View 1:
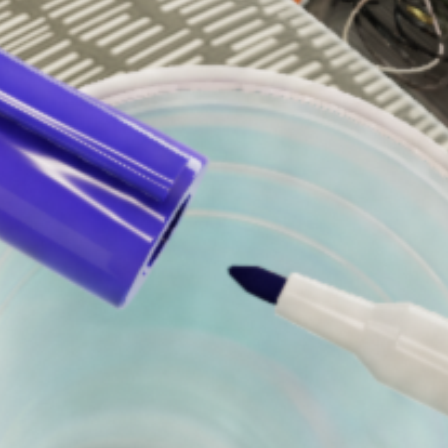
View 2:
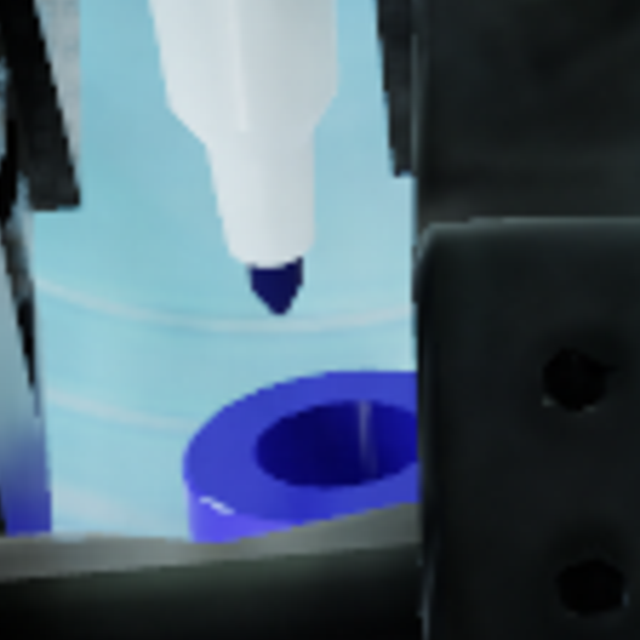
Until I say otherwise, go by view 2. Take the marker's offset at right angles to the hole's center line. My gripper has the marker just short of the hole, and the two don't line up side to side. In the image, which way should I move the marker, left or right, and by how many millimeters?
Right, 3.3 mm
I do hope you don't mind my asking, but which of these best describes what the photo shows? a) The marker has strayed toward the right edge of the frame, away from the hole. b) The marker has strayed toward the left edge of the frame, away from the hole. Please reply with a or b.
b
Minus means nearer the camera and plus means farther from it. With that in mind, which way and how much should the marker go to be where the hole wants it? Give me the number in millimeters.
-4.8 mm
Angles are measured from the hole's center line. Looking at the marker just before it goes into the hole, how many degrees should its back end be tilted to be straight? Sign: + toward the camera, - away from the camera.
-10°
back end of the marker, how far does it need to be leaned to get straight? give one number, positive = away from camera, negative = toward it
+10°
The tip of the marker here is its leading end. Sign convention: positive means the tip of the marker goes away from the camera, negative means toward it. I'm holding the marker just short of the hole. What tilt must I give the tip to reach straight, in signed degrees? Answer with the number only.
-10
